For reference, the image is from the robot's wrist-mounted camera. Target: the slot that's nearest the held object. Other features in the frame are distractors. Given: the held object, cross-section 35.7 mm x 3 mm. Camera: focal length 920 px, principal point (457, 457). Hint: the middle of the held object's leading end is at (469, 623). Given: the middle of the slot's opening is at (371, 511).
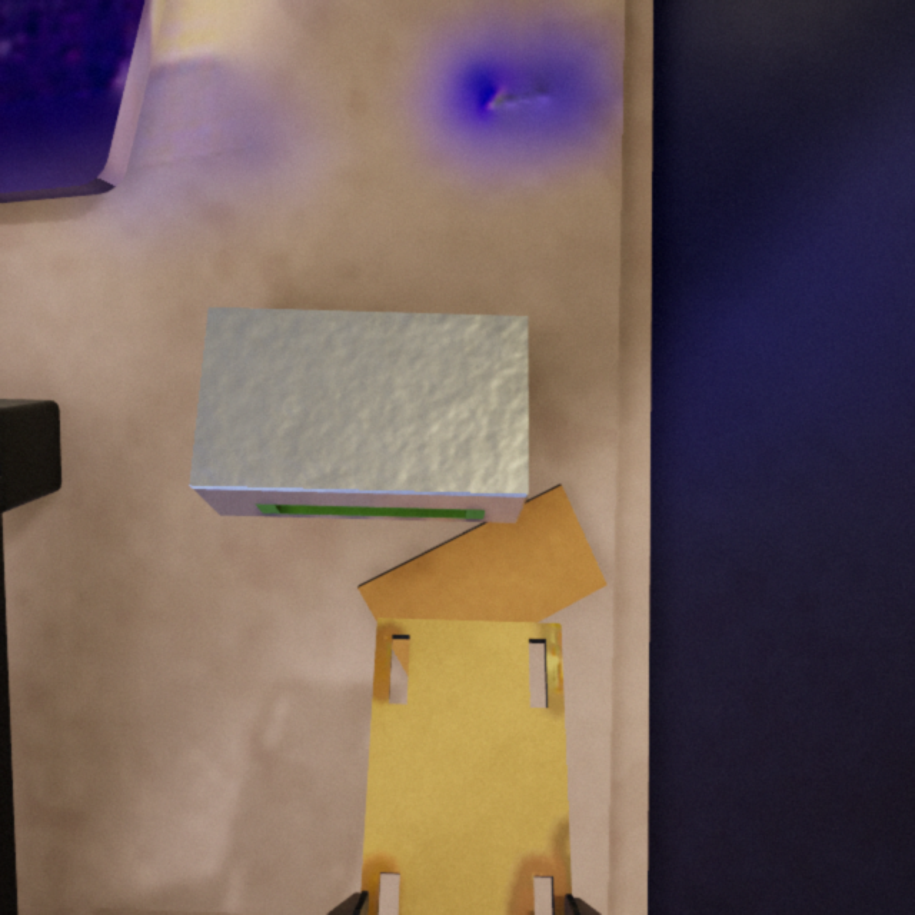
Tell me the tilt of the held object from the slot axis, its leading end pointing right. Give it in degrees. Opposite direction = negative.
0

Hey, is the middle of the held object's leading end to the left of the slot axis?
No

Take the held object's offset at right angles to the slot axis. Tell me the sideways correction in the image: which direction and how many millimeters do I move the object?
Left, 21 mm

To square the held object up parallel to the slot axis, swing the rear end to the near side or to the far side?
Far side

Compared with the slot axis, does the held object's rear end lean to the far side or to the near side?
Near side

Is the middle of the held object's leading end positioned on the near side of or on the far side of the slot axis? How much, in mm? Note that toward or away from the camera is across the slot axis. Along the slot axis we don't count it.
Near side, 11 mm

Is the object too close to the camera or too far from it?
Too close
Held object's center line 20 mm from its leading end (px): (468, 727)
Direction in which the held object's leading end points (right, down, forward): [0.02, -0.88, 0.48]

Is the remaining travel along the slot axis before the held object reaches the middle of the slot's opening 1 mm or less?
No
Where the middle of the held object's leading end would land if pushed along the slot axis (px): (471, 502)
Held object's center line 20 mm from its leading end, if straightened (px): (467, 730)
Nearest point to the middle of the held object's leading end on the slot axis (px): (366, 626)
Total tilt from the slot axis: 12°
